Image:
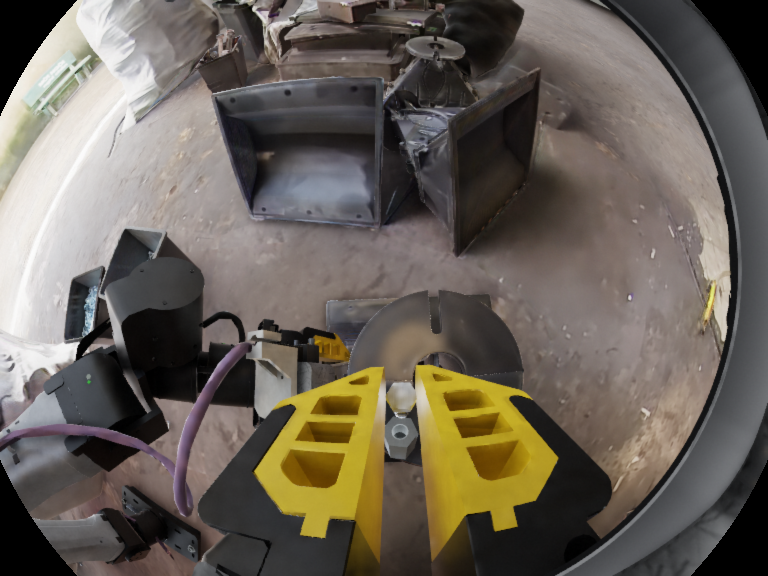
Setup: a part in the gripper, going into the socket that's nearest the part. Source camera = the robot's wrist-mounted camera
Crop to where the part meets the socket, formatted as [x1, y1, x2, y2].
[340, 370, 440, 470]
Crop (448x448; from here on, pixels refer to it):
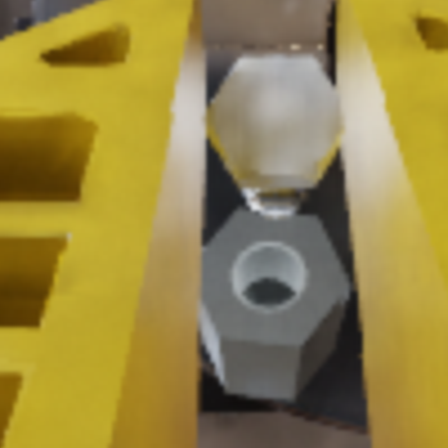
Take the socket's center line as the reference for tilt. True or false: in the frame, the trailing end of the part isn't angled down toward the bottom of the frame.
False
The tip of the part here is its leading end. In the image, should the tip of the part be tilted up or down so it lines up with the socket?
down
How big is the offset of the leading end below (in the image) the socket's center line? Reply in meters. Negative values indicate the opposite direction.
-0.0041
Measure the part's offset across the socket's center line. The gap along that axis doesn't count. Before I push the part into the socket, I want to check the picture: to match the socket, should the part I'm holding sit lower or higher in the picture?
lower
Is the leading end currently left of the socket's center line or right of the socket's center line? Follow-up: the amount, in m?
0.0006 m right
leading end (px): [275, 190]
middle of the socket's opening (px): [269, 276]
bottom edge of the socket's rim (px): [269, 307]
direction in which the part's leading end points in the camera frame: [0.05, 0.63, 0.78]
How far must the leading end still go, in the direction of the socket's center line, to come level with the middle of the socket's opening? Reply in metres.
Can't tell exactly from nearly end-on: probably 0.0090 to 0.0240 m. A side view would help.
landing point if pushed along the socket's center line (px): [273, 239]
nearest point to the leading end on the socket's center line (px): [270, 232]
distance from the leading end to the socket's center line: 0.0042 m
